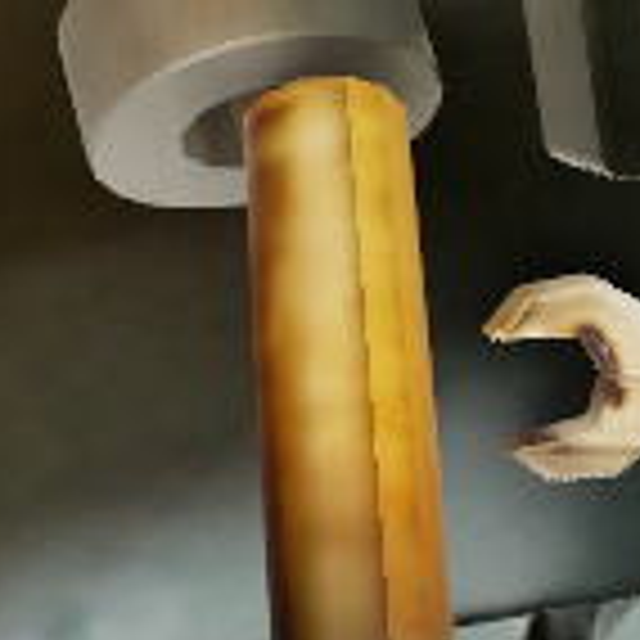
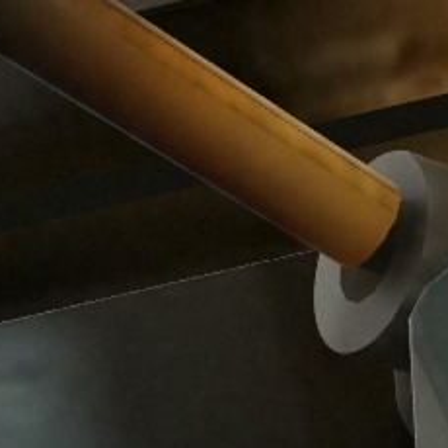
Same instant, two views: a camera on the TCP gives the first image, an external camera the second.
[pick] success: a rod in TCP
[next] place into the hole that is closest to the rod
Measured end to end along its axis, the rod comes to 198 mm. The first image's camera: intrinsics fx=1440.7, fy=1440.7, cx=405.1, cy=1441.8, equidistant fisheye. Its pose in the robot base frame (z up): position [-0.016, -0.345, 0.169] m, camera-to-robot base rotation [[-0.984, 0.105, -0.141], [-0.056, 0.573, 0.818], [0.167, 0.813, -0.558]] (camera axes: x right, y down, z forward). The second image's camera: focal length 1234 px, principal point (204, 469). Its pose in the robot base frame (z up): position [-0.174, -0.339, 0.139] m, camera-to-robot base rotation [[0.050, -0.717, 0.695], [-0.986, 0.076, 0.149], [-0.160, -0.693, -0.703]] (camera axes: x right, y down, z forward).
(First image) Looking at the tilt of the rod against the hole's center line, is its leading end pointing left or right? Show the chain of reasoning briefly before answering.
Leading end at (324, 123)
30 mm back along its center line: (346, 417)
If it were straight, that would be at (413, 434)
The difference has a component of 60.4 px left
At about 13.51 px/mm, that's 60.4 / 13.51 = 4.5 mm
Its back end leans asin(4.5 / 30) = 9° that way, so its leading end points right
Final answer: right
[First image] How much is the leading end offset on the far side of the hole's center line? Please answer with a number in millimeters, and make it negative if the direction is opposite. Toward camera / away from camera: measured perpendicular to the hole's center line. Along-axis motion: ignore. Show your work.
The first image: leading end at (324, 123), hole at (267, 127)
The second image: leading end at (370, 226), hole at (367, 252)
Let g be the gap along the axis, d the offset away from the first image's camera, and s the offset to the right in the first image
s ≈ 4.5 mm
In the first image it looks 0.8 mm out along the axis: 0.87 g + 0.5 d - 0.01 s = 0.8
In the second image it looks -3.4 mm across the axis (down is positive): 0.94 d + 0.35 s = -3.4
Solving: g = 4.0 mm, d = -5.3 mm
Final answer: -5.3
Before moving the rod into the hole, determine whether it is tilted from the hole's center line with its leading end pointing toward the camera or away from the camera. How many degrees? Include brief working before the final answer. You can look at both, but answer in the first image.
If it were straight, the rod would be seen about 60° from end-on
It's seen about 50° from end-on
Its back end leans 60 - 50 = 10° toward the camera, so its leading end points away from the camera
Final answer: away, 10°
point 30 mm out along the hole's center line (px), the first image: (349, 420)
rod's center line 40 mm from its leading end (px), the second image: (119, 67)
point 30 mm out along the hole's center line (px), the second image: (177, 192)
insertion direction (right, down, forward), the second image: [0.90, 0.19, 0.40]
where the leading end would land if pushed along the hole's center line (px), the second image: (394, 234)
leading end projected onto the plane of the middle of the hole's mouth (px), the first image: (313, 86)
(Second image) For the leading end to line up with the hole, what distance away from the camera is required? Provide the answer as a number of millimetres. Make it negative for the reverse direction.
6.0
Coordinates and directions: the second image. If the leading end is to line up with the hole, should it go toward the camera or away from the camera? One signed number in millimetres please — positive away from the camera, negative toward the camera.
6.0
